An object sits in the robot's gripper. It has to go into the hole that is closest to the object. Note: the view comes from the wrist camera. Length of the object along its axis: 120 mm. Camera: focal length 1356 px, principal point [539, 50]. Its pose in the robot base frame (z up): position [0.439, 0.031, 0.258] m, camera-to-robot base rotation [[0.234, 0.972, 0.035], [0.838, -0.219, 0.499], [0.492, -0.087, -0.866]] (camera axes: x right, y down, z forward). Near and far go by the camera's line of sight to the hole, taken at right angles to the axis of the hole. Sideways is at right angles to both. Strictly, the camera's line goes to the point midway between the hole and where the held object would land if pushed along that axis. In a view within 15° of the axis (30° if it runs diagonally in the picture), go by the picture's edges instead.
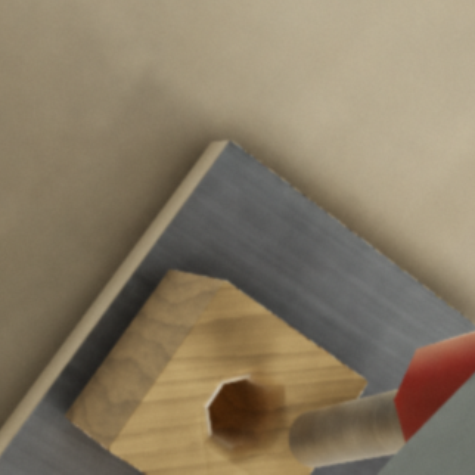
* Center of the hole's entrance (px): [244, 414]
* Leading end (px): [311, 438]
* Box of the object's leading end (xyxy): [286, 410, 336, 467]
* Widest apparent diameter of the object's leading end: 57 px
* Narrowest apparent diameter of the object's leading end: 49 px
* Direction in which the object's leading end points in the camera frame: [-0.59, 0.31, 0.74]
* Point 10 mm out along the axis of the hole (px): [265, 423]
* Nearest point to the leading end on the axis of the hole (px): [261, 422]

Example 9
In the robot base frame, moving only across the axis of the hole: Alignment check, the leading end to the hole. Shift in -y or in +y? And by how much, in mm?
-y, 6.9 mm

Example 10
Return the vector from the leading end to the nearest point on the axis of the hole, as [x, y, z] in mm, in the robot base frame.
[-5.2, -6.9, 0.0]

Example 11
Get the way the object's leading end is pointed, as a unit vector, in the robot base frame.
[0.19, -0.19, -0.96]

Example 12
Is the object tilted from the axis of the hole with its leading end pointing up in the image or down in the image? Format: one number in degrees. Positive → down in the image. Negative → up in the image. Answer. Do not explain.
15.6

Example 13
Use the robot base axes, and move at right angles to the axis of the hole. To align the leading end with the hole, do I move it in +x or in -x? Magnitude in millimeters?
-x, 5.2 mm

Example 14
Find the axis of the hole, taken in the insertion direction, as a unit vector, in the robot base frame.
[0.00, 0.00, -1.00]

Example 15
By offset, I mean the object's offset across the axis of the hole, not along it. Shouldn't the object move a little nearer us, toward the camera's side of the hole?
Yes

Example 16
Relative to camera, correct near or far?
Near

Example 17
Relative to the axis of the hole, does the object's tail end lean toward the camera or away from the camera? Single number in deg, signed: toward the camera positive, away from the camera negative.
-0.8
